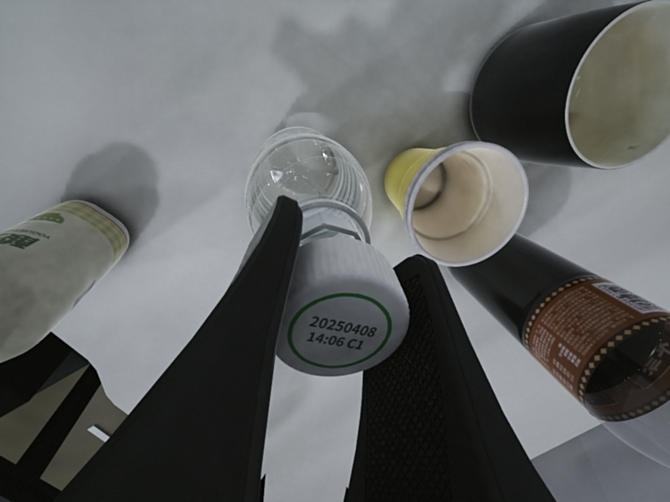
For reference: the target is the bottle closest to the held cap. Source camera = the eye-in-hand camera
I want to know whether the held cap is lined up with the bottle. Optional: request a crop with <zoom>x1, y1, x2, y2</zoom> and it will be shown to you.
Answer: <zoom>220, 180, 450, 410</zoom>
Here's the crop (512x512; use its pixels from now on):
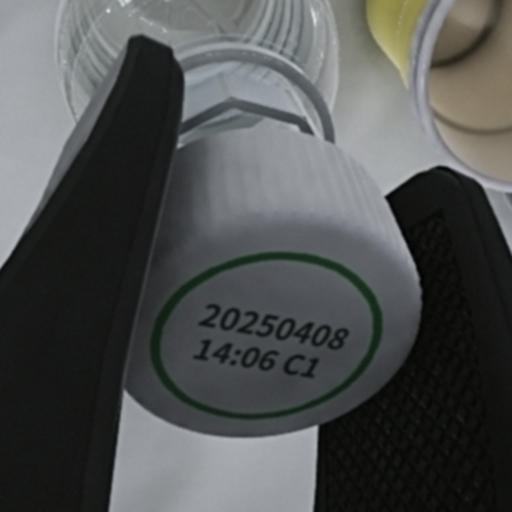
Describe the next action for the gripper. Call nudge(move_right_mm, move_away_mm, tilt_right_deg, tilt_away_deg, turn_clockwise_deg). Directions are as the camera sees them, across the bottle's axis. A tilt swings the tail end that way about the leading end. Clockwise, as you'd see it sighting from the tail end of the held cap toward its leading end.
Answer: nudge(0.6, 0.2, 4, -8, 0)
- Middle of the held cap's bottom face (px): [250, 246]
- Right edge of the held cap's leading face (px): [387, 211]
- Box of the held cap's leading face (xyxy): [107, 124, 388, 346]
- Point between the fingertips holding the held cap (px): [279, 151]
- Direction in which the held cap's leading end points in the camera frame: [-0.12, -0.54, 0.84]
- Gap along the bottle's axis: 1.33 cm
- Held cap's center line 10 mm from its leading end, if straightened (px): [265, 297]
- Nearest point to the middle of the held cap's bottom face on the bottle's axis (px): [256, 247]
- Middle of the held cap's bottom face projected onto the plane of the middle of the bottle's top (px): [235, 194]
